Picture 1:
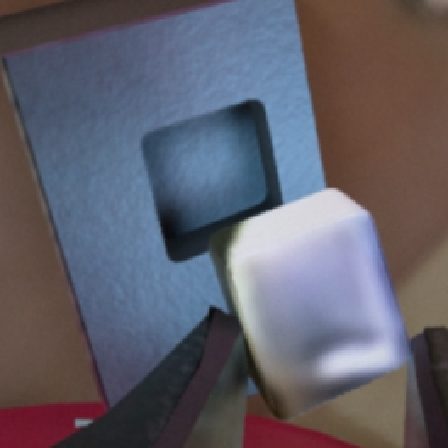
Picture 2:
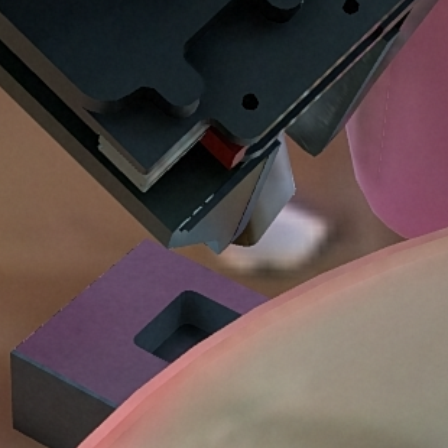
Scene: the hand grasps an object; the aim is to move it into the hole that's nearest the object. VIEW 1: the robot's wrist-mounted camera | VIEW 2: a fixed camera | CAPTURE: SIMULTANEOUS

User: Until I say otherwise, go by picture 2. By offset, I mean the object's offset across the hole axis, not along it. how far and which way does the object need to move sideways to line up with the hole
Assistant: 2.9 mm left
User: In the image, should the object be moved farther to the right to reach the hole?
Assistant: No
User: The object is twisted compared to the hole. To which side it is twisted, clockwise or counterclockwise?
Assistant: Counterclockwise
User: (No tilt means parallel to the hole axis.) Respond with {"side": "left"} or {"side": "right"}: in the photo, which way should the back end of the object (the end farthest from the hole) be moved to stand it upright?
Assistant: {"side": "right"}
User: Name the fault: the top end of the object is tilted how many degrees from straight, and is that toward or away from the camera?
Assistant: 4 degrees away from the camera
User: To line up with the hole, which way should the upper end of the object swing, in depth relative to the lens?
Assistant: Toward the lens
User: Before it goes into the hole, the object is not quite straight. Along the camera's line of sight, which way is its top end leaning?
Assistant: Away from the camera
